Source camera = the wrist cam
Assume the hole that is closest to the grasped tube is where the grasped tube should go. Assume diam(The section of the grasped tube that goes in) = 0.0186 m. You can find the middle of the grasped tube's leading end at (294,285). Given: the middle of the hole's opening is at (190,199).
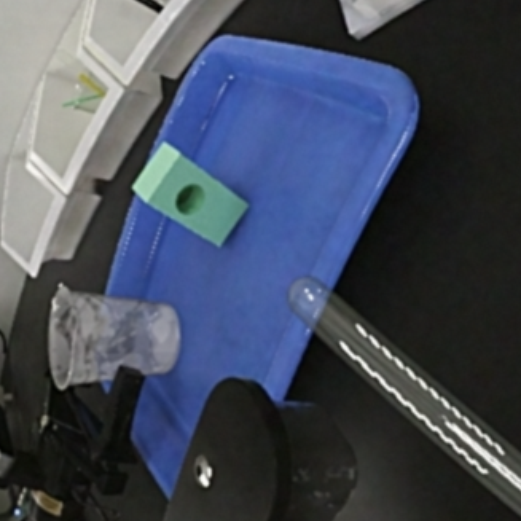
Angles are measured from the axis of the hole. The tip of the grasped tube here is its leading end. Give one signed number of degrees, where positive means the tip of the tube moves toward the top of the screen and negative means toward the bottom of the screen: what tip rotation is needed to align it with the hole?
-2.8
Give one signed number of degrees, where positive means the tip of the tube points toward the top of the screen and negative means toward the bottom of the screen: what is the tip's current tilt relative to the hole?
2.8
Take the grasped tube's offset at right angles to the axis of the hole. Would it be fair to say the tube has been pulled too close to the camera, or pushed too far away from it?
pulled
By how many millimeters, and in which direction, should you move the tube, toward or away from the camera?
12.4 mm away from the camera
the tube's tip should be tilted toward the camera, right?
no
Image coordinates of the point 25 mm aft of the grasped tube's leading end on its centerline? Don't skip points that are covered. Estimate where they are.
(330,318)
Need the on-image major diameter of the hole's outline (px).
34
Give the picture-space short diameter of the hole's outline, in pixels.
27
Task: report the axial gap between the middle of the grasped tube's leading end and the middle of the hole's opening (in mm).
139.4
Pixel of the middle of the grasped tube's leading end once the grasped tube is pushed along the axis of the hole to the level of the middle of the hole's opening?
(179,189)
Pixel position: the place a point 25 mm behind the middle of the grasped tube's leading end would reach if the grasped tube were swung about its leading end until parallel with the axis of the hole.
(328,312)
